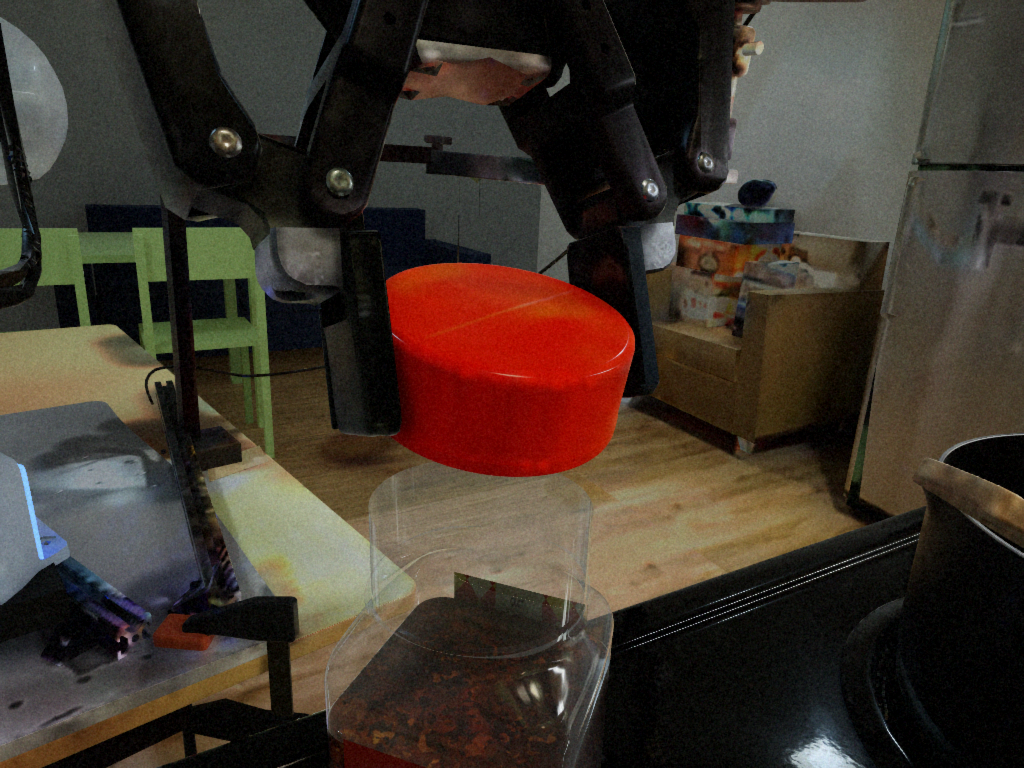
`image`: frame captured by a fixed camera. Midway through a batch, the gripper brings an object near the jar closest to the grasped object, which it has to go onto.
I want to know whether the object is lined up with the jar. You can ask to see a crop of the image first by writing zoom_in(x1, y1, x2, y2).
zoom_in(300, 230, 730, 660)
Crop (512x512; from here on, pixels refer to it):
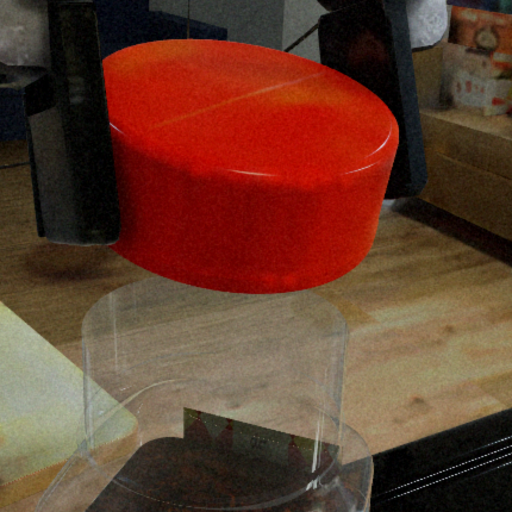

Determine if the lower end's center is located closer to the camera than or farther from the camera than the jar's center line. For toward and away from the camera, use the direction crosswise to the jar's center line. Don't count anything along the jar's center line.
farther

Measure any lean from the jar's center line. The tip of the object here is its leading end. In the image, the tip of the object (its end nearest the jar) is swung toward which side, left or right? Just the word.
left

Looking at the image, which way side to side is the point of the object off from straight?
Left

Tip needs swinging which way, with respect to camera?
Toward the camera.

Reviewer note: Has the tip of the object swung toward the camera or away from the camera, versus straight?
The tip has swung 13° away from the camera.

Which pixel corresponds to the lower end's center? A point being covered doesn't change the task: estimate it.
x=228, y=204

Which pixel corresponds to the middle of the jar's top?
x=217, y=322

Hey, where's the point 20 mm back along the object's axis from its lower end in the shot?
x=245, y=107

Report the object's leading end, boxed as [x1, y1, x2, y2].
[75, 133, 374, 299]

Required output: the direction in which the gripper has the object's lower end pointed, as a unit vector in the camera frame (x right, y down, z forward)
[-0.16, 0.85, 0.50]

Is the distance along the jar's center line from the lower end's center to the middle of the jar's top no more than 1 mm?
no

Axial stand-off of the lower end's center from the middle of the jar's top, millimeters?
22.0 mm

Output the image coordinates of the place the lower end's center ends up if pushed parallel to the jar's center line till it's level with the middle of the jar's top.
x=224, y=311
